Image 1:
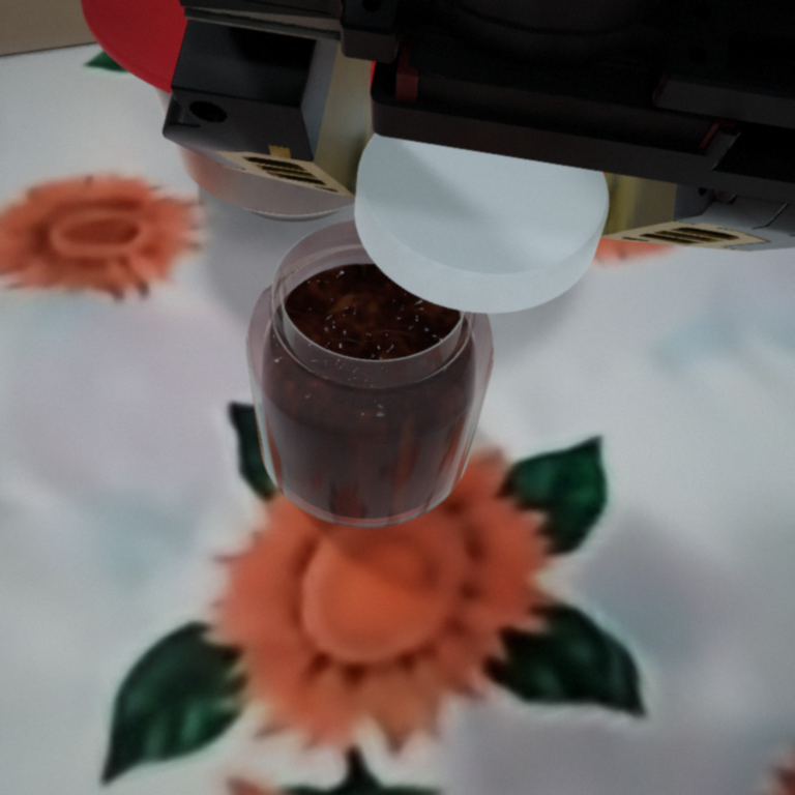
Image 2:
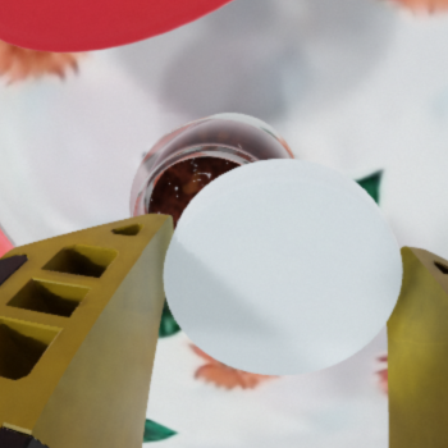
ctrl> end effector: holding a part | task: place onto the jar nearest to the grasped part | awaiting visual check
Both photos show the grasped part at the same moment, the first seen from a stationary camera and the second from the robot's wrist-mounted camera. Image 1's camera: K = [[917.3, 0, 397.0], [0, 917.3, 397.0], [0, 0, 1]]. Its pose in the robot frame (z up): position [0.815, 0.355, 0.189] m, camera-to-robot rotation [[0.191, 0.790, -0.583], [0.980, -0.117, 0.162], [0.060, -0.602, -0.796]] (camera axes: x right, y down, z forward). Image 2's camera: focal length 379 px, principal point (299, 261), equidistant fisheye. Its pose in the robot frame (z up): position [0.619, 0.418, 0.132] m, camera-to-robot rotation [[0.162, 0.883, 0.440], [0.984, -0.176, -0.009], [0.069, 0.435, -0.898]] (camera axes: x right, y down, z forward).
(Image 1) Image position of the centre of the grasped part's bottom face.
(477, 214)

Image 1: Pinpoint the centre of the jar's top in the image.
(374, 286)

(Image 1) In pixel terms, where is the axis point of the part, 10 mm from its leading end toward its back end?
(483, 183)

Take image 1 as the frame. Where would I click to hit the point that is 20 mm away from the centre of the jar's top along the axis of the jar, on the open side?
(377, 226)

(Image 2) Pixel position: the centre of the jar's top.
(207, 230)

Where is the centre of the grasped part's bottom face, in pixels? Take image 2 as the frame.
(282, 268)

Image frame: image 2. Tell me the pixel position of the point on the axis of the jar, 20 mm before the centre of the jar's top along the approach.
(196, 258)

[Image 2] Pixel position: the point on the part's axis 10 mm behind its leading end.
(284, 291)

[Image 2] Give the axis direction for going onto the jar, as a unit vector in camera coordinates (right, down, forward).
[-0.07, -0.43, 0.90]

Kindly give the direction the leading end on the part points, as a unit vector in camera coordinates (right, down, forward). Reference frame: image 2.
[-0.08, -0.52, 0.85]

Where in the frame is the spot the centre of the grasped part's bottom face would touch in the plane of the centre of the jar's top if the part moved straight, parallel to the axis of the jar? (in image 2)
(280, 231)

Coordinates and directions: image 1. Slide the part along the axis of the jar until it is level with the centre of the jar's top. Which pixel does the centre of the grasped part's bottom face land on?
(464, 291)

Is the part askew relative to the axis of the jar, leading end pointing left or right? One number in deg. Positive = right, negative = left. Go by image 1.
-1

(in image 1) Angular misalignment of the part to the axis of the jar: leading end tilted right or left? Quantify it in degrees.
Left, 1°

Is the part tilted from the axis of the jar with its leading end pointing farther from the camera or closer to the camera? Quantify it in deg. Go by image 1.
Farther, 5°

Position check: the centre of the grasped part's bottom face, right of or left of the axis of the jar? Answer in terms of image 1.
Right

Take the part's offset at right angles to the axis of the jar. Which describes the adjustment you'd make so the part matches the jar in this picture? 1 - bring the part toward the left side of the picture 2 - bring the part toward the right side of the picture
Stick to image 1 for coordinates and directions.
1

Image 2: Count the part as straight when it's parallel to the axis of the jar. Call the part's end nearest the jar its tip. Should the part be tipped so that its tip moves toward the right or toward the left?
Its tip should move toward the right.

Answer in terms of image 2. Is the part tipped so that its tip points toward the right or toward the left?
Its tip points toward the left.
